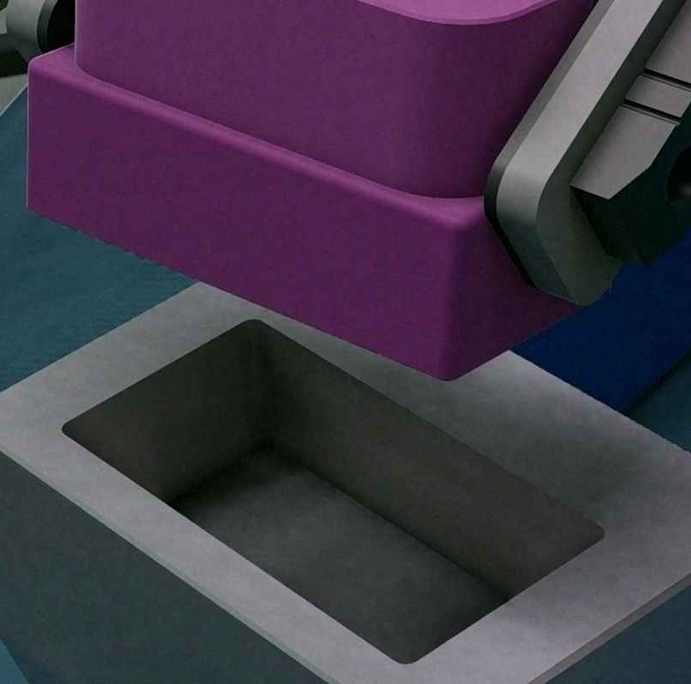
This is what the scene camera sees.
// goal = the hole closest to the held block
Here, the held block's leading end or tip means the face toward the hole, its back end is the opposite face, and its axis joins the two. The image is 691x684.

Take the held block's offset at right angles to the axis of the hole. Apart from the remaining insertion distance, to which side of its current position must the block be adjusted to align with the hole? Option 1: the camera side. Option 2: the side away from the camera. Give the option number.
1
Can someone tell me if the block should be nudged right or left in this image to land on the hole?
It should be nudged left.
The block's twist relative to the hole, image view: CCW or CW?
CCW
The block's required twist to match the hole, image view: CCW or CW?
CW
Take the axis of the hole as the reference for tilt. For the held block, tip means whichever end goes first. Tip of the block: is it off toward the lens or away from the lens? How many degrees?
Toward the lens, 8.4°
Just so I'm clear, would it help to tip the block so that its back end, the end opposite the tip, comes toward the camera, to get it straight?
Yes
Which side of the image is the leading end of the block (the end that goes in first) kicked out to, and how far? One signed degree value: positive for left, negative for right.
7.6°
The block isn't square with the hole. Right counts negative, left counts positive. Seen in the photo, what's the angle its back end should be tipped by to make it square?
7.6°
